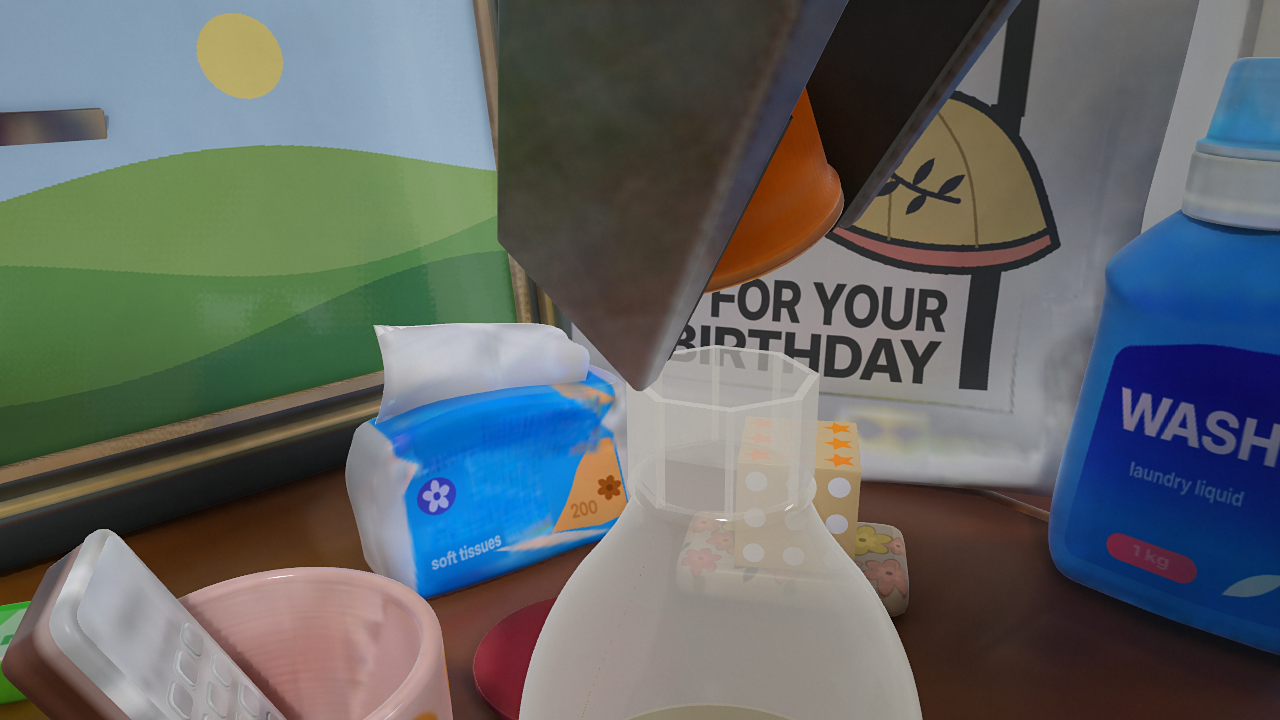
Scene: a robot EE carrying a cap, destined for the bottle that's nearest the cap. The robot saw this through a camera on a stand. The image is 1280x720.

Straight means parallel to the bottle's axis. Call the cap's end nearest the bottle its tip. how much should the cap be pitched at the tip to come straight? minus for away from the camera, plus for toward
+14.5°
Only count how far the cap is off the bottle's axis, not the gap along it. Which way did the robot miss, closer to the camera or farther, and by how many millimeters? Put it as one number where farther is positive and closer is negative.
-1.0 mm
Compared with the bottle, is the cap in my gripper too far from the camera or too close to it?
It's too close to the camera.
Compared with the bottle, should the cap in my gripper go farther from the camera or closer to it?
It should go farther from the camera.
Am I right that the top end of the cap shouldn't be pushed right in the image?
No
